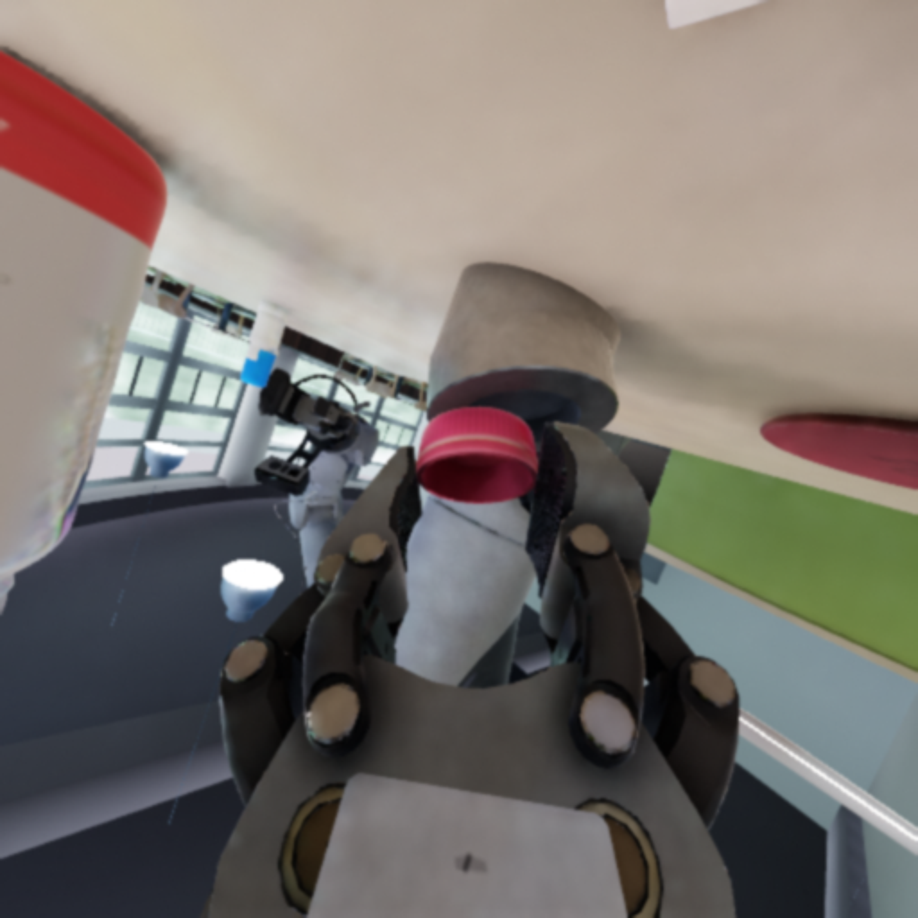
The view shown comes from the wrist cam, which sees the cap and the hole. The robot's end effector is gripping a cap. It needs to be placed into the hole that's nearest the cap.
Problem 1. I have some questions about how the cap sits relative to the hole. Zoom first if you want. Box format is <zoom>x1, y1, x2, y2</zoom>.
<zoom>270, 280, 650, 660</zoom>
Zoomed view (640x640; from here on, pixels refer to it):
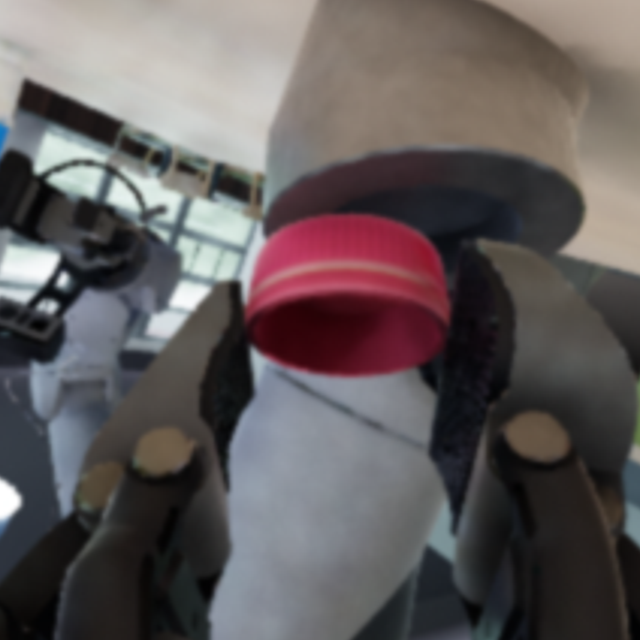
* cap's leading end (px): (347, 265)
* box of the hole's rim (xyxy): [318, 185, 521, 276]
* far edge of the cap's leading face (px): (352, 308)
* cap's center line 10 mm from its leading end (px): (347, 306)
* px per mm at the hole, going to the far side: 2.1
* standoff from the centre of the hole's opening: 4.8 mm
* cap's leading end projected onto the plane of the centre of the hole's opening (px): (347, 245)
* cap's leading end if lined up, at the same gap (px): (418, 258)

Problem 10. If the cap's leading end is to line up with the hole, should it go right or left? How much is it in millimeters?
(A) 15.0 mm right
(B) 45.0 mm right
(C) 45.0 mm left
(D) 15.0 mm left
A

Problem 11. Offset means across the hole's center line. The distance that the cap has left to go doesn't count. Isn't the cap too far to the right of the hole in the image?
No

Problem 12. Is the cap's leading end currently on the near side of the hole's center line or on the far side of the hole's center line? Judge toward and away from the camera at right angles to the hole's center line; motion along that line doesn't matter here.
far side

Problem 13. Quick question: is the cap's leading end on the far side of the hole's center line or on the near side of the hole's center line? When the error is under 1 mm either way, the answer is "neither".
far side

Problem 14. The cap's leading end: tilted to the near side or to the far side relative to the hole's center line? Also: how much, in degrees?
8.2 degrees to the far side

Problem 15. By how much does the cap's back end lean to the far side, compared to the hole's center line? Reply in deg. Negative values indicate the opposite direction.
-8.2
